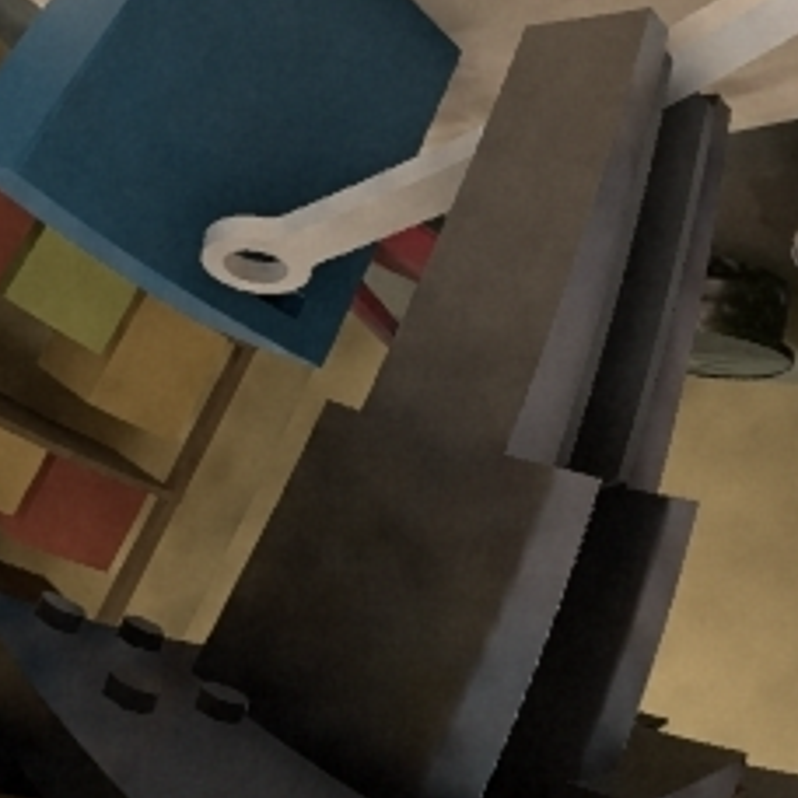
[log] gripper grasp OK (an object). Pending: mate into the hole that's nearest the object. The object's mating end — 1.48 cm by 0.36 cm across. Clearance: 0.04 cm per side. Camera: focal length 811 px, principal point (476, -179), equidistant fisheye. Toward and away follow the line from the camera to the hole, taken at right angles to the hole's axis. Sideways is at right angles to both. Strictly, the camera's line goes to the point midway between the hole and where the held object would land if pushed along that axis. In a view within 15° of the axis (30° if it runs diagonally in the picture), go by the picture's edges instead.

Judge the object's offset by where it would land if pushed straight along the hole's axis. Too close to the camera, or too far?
Too close.
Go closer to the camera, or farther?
Farther.
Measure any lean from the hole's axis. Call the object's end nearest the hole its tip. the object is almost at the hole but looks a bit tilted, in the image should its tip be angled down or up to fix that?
its tip should be angled up.
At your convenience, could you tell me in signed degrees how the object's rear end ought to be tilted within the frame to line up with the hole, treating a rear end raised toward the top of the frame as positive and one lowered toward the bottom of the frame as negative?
-26°
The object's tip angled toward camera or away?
toward
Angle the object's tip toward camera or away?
away
